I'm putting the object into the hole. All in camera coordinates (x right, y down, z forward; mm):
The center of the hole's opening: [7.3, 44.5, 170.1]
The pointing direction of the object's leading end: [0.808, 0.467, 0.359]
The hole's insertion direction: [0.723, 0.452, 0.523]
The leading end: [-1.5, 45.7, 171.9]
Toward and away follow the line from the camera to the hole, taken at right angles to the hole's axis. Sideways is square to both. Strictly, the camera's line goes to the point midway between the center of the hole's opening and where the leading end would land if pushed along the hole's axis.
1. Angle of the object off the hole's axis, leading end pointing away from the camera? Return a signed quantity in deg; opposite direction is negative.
-11
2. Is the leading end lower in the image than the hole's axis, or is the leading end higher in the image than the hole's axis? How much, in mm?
lower, 4.1 mm
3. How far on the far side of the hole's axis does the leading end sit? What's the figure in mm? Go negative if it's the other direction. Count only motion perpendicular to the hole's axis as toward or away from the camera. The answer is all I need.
6.4
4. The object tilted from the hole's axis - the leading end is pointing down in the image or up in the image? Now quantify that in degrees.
down, 1°
